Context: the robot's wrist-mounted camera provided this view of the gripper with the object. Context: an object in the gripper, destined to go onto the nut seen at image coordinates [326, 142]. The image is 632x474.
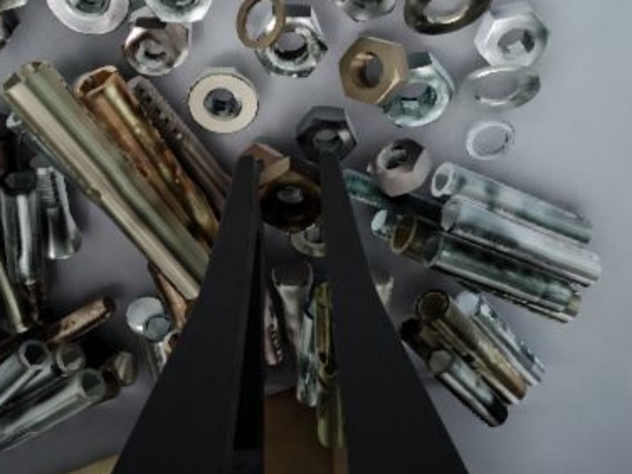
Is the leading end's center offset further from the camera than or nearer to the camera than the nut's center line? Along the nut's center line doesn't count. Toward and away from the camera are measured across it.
Further
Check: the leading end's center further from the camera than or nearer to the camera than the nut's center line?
Further
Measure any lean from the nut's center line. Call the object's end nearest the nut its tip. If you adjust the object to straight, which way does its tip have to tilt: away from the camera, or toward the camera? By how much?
Toward the camera, 9 degrees
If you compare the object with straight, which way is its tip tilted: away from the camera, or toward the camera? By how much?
Away from the camera, 9 degrees
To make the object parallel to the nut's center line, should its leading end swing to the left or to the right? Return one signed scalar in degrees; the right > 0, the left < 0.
0
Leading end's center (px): (291, 187)
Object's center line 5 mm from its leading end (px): (291, 198)
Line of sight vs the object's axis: 32°
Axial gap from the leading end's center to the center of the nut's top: 8.7 mm
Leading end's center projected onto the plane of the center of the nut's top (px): (291, 163)
